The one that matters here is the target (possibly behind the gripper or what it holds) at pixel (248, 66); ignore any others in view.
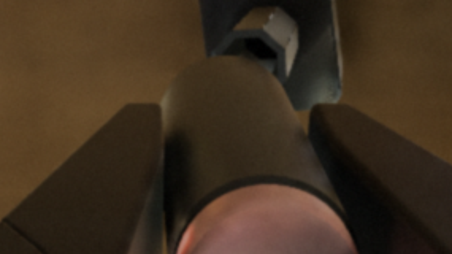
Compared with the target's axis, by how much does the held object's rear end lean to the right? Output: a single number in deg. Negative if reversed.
+12
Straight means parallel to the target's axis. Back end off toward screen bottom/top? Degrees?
Toward screen bottom, 5°
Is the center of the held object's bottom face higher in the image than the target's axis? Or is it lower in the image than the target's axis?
Lower
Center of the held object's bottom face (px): (224, 120)
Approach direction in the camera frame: [0.19, -0.12, 0.97]
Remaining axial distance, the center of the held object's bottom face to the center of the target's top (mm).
Unclear when looking along the axis: about 27 to 44 mm. A side view would settle it.
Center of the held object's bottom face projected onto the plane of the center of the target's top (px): (250, 75)
